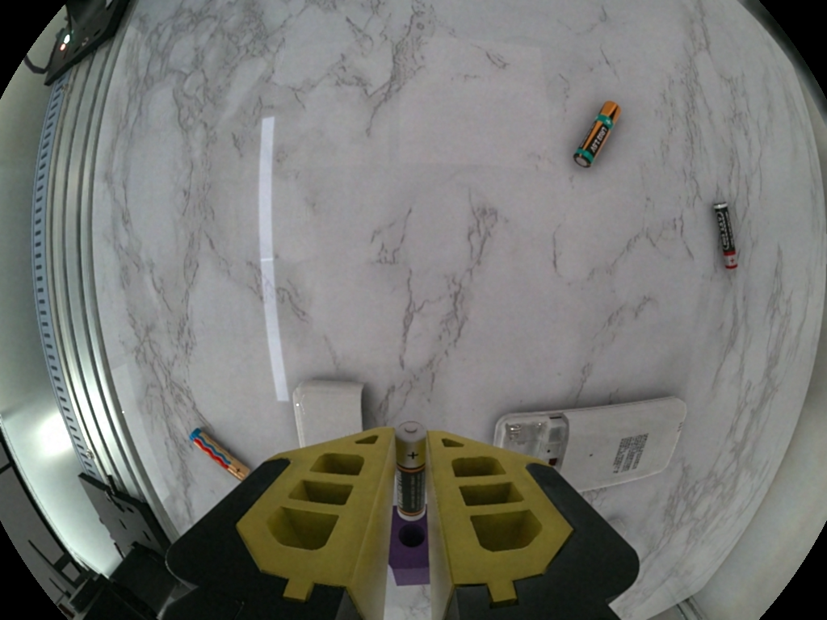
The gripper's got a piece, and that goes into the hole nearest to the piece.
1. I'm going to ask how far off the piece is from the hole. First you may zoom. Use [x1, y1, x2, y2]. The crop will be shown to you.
[340, 450, 470, 580]
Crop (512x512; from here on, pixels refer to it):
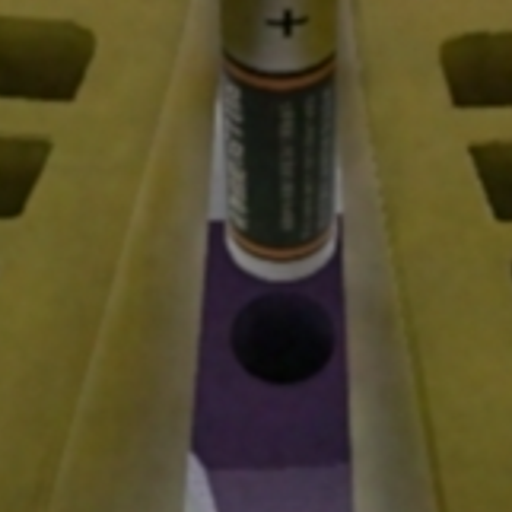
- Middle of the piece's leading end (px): (281, 241)
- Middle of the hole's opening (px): (283, 337)
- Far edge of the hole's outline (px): (282, 290)
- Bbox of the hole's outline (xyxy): [229, 291, 336, 384]
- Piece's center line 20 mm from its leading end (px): (280, 117)
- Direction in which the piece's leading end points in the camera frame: [0.00, 0.93, 0.36]
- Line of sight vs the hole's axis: 18 deg
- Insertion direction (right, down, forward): [0.00, 0.85, 0.52]
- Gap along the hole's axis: 21 mm
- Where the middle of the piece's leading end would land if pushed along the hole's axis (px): (281, 309)
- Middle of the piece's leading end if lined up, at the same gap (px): (282, 272)

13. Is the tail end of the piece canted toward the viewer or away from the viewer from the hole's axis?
Away

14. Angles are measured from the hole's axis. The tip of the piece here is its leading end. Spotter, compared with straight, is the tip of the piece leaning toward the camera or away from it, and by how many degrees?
Toward the camera, 11°

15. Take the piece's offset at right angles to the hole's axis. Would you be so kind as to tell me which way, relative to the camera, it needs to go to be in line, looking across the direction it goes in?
Toward the camera

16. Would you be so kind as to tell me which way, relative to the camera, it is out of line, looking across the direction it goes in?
Away from the camera
